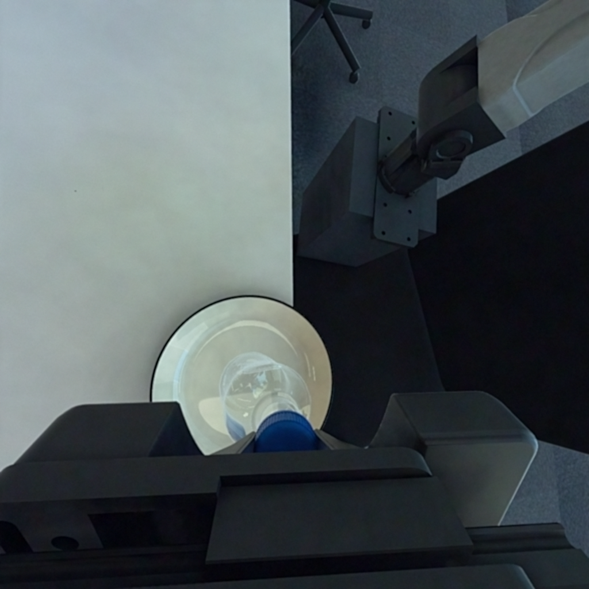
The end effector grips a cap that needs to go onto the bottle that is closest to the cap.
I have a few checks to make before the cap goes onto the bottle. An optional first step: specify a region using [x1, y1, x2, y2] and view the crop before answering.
[220, 380, 360, 520]
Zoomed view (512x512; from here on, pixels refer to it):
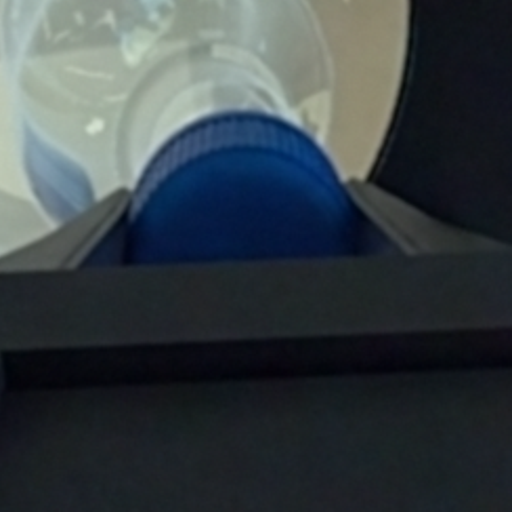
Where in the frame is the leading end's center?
[238, 223]
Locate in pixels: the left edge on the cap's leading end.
[127, 226]
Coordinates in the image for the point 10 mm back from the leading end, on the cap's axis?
[240, 255]
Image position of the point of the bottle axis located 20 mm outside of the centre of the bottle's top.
[268, 222]
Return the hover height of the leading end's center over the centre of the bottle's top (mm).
14.2 mm
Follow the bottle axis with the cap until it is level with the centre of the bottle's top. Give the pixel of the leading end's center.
[215, 187]
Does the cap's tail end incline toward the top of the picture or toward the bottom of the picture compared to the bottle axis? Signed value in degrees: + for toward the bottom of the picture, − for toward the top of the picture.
0
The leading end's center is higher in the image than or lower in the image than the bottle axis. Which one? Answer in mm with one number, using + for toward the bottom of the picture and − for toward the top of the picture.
+2.0
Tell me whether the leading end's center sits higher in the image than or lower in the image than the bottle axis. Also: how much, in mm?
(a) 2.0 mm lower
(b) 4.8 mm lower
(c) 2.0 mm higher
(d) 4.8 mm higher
a
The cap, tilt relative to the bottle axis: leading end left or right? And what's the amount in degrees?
Right, 14 degrees
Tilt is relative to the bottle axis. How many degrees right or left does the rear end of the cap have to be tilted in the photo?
14° right.
